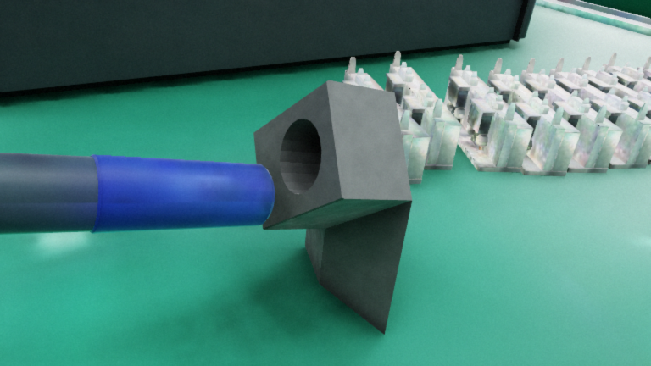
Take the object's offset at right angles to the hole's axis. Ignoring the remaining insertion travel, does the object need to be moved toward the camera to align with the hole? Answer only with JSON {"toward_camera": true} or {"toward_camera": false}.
{"toward_camera": true}
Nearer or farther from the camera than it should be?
farther
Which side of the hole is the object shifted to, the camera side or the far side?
The far side, 3.3 mm.
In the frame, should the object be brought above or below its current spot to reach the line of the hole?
Above
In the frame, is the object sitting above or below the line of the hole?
Below
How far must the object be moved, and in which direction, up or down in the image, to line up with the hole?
10.8 mm up
